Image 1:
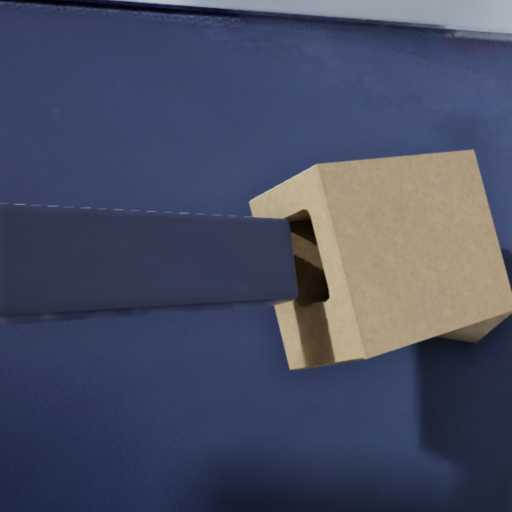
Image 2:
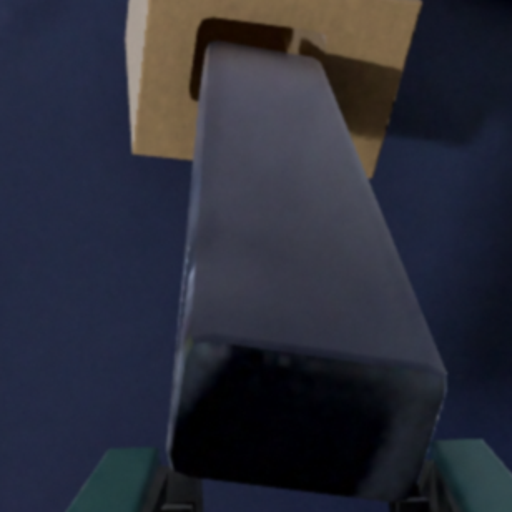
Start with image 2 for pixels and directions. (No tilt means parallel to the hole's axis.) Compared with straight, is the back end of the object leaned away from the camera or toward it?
Toward the camera
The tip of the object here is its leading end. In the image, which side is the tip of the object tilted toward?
Right
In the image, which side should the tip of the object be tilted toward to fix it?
Left
